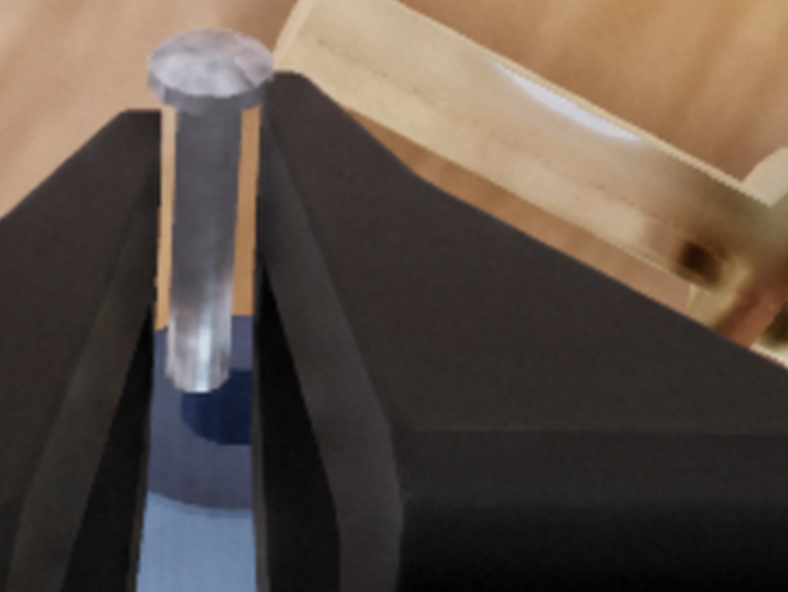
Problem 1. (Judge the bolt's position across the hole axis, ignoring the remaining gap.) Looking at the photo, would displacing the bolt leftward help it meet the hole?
No

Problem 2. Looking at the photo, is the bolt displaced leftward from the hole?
Yes

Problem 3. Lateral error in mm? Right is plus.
-3.1 mm

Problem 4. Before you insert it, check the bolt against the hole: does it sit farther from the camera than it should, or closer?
Closer

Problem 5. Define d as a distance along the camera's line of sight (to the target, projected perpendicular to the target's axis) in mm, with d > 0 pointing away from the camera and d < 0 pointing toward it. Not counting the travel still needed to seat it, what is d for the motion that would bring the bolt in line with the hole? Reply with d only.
4.7

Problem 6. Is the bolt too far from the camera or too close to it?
Too close to the camera, by 4.7 mm.

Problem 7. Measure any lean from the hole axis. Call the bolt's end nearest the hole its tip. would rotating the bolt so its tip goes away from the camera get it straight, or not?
no

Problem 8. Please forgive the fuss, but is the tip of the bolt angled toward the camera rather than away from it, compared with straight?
No
